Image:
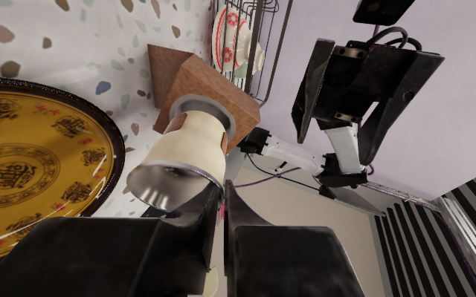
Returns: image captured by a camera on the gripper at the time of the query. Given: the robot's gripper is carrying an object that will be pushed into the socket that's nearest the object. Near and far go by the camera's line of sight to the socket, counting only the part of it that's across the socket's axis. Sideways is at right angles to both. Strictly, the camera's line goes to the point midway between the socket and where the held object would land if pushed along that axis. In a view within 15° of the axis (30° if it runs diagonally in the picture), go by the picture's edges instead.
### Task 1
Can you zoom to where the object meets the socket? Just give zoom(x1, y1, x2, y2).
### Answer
zoom(120, 50, 290, 220)
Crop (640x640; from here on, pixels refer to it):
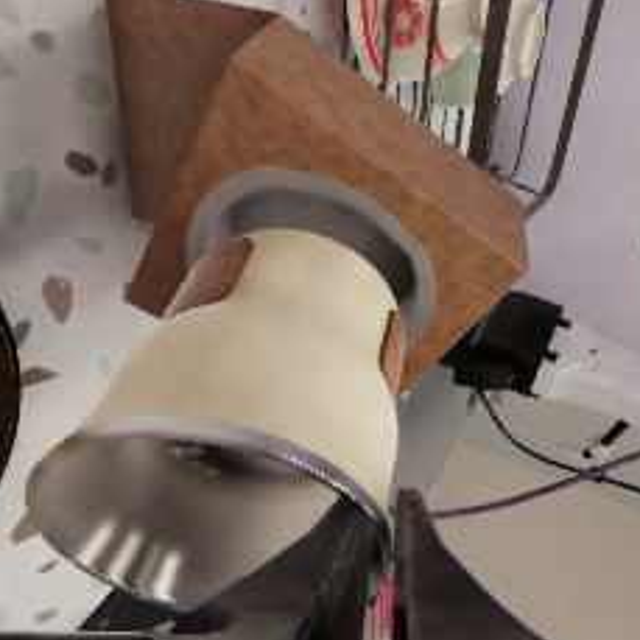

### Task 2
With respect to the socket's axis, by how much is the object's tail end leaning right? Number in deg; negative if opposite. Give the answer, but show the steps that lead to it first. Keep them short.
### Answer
Leading end at [302, 314]
50 mm back along its center line: [259, 431]
If it were straight, that would be at [256, 429]
The difference has a component of 3.5 px right
At about 3.95 px/mm, that's 3.5 / 3.95 = 0.9 mm
Its tail end leans asin(0.9 / 50) = 1° that way, so its leading end points left
Final answer: 1

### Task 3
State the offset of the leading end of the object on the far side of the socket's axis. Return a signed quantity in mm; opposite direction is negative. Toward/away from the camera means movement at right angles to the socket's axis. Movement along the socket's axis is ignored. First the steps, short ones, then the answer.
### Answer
Leading end at [302, 314], socket at [312, 284]
Gap along the axis ≈ 11.7 mm
Pushed straight in, it lands at [310, 294]
Its miss has a component of 9.5 px away from the camera
Scale that way ≈ 2.34 px/mm
Offset = 9.5 / 2.34 = 4.1 mm
Final answer: 4.1

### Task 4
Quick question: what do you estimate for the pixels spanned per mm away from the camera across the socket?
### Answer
2.4

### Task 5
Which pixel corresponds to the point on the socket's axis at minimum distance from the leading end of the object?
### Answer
[304, 305]
